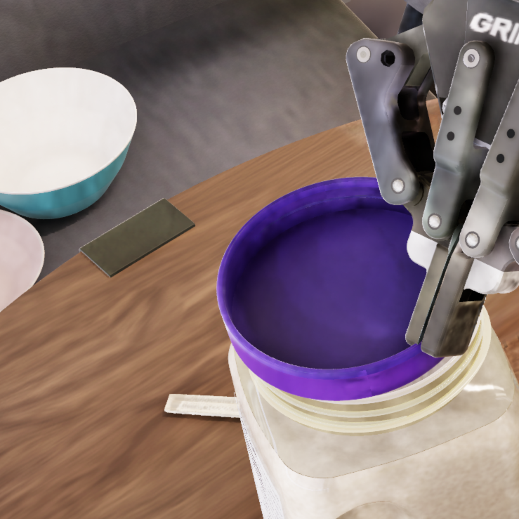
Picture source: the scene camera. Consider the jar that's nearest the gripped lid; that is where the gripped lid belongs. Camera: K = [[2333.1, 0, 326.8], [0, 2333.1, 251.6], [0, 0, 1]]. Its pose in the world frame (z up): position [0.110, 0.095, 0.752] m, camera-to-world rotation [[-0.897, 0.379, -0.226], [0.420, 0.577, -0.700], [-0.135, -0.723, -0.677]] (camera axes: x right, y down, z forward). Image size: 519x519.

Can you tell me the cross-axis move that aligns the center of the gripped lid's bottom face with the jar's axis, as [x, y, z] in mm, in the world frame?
[-6.0, -6.2, 0.0]

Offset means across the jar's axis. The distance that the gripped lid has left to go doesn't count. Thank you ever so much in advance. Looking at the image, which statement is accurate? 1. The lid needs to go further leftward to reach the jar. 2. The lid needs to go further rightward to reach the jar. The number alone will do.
2

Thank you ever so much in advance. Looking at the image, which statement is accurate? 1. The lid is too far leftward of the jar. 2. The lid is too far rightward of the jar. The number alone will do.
1

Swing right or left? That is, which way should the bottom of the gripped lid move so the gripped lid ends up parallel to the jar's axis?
Left

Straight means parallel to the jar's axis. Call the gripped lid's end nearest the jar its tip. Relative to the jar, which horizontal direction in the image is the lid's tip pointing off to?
Right
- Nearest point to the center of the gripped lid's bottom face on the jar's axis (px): (358, 285)

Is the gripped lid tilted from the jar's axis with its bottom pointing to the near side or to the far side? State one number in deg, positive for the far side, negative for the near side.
4

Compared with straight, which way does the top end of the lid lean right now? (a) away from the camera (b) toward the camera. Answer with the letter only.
b
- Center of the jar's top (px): (362, 312)

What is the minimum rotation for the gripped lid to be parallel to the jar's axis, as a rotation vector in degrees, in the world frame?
[3, -3, 0]
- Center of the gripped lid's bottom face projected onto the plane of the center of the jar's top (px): (355, 329)
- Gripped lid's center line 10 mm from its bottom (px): (346, 284)
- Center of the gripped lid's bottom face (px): (350, 302)

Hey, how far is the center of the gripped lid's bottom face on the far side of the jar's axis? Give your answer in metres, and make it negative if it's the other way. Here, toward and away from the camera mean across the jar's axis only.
-0.008

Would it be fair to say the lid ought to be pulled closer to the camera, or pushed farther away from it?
pushed

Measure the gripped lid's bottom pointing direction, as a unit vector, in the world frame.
[-0.05, -0.05, -1.00]

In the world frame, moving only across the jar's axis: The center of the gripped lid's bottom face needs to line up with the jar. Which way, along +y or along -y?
-y
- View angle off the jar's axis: 46°
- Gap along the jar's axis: 0.014 m
